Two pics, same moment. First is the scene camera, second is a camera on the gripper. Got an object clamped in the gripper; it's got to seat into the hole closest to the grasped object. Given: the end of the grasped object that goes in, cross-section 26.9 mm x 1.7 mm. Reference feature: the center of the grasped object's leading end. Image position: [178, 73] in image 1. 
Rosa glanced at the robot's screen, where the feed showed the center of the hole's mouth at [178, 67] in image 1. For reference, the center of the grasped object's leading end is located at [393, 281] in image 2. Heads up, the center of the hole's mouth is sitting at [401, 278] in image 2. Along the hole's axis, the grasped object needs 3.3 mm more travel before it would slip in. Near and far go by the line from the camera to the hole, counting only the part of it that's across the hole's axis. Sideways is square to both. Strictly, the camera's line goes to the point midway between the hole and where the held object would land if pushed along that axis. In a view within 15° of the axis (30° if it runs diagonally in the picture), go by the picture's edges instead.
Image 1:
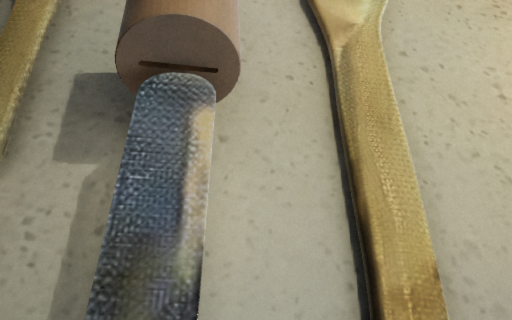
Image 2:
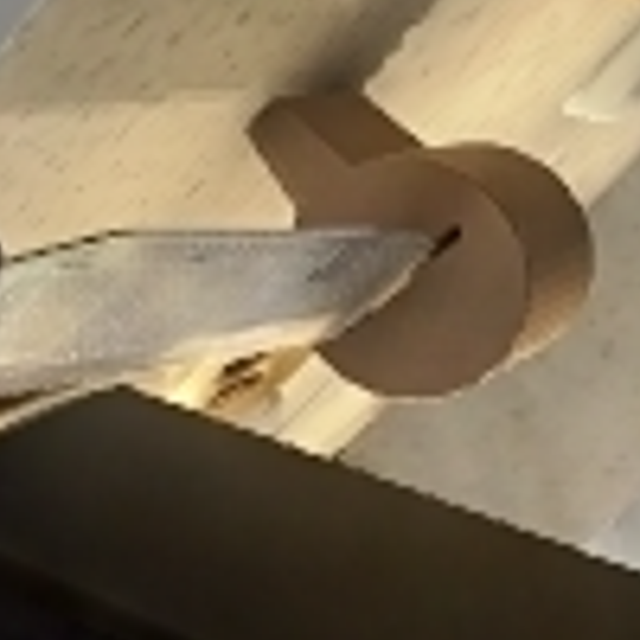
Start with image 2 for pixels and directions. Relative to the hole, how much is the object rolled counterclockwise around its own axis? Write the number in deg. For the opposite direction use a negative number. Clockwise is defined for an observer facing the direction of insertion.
6
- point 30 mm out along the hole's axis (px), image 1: [173, 128]
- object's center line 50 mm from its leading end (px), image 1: [164, 192]
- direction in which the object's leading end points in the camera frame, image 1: [-0.01, -0.78, 0.62]
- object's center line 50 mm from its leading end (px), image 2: [281, 303]
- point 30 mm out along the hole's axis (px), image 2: [341, 299]
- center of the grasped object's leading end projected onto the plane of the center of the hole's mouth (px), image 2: [399, 279]
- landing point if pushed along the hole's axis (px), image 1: [179, 67]
